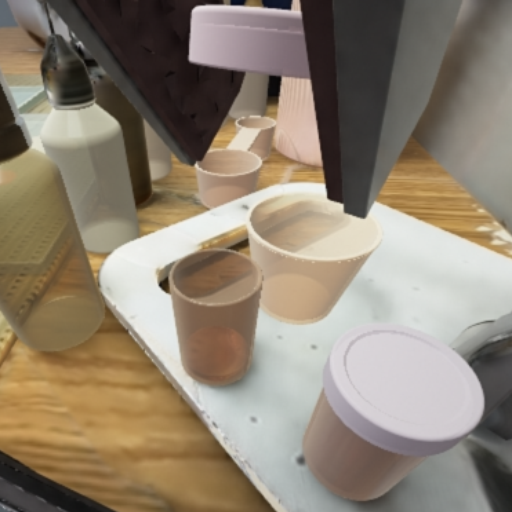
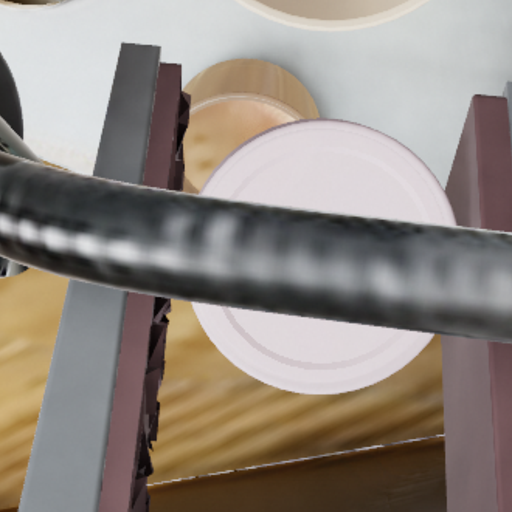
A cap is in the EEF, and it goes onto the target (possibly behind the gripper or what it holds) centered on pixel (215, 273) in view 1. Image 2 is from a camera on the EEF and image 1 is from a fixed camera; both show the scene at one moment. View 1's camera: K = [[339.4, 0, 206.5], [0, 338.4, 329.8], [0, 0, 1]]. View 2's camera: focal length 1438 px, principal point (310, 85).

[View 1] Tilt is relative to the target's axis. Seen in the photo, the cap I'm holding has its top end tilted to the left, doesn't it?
No
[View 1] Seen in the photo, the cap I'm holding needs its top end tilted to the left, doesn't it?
Yes
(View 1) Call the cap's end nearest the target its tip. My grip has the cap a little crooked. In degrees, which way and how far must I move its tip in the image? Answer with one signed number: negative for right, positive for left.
-5°
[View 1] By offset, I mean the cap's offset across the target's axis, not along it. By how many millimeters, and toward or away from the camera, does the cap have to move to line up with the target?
0.9 mm away from the camera.
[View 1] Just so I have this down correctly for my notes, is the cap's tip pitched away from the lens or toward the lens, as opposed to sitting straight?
Toward
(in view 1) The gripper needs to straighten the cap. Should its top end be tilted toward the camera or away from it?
toward
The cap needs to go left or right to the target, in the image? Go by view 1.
Left
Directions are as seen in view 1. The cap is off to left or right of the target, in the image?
Right
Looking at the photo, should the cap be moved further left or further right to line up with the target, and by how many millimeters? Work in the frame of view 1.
Further left, 8.0 mm
